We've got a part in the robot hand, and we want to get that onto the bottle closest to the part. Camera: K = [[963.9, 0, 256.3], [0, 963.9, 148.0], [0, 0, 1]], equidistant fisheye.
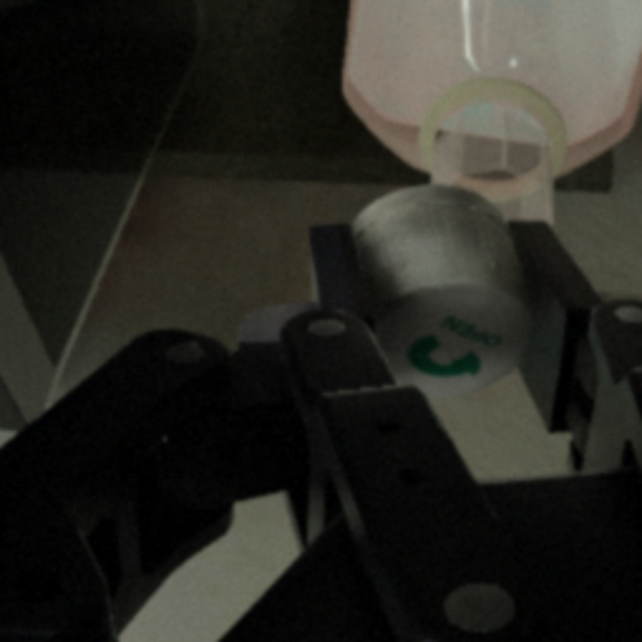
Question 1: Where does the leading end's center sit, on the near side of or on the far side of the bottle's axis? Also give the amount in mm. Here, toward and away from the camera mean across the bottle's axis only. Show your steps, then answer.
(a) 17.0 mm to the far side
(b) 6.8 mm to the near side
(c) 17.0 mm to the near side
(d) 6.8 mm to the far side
Leading end at (423, 249), bottle at (491, 211)
Gap along the axis ≈ 18.2 mm
Pushed straight on, it lands at (432, 181)
Its miss has a component of 25.5 px to the near side
Scale that way ≈ 3.74 px/mm
Offset = 25.5 / 3.74 = 6.8 mm
Answer: b
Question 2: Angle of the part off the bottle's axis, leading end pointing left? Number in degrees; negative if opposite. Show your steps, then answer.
Leading end at (423, 249)
20 mm back along its center line: (439, 333)
If it were straight, that would be at (411, 337)
The difference has a component of 27.2 px right
At about 6.04 px/mm, that's 27.2 / 6.04 = 4.5 mm
Its back end leans asin(4.5 / 20) = 13° that way, so its leading end points left
Answer: 13
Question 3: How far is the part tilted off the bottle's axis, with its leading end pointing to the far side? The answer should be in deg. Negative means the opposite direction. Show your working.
If it were straight, the part would be seen about 47° from end-on
It's seen about 45° from end-on
Its back end leans 47 - 45 = 2° to the near side, so its leading end points to the far side
Answer: 2
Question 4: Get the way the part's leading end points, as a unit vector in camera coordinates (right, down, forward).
[-0.01, -0.61, 0.79]
